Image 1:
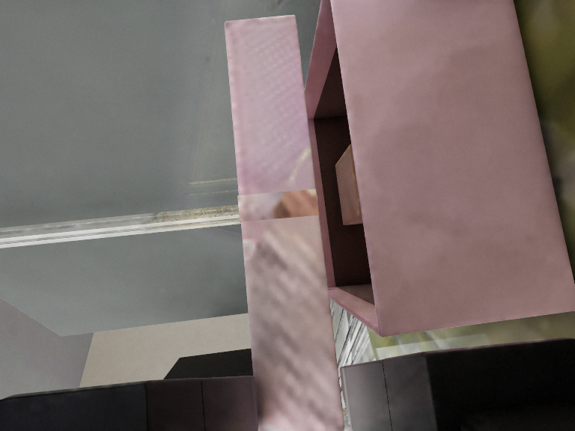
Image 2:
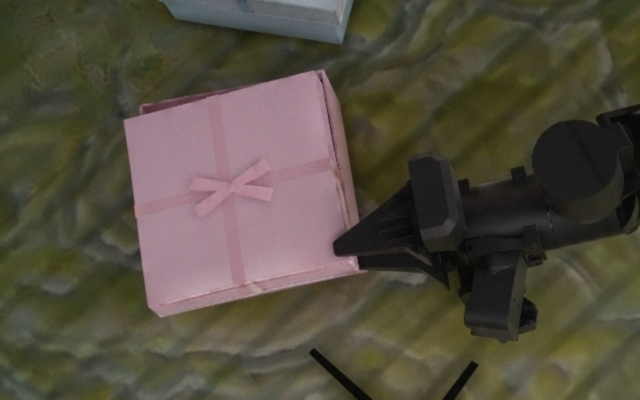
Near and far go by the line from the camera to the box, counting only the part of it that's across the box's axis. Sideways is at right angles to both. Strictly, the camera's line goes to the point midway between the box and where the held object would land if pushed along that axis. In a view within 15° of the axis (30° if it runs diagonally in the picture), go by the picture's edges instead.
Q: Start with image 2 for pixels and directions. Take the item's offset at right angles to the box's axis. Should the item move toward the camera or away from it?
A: away
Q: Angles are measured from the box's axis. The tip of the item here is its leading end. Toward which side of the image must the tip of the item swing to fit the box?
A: Left
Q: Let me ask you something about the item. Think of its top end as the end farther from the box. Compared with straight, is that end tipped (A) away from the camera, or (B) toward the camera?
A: A
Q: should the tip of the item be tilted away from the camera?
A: yes
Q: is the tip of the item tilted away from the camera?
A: no
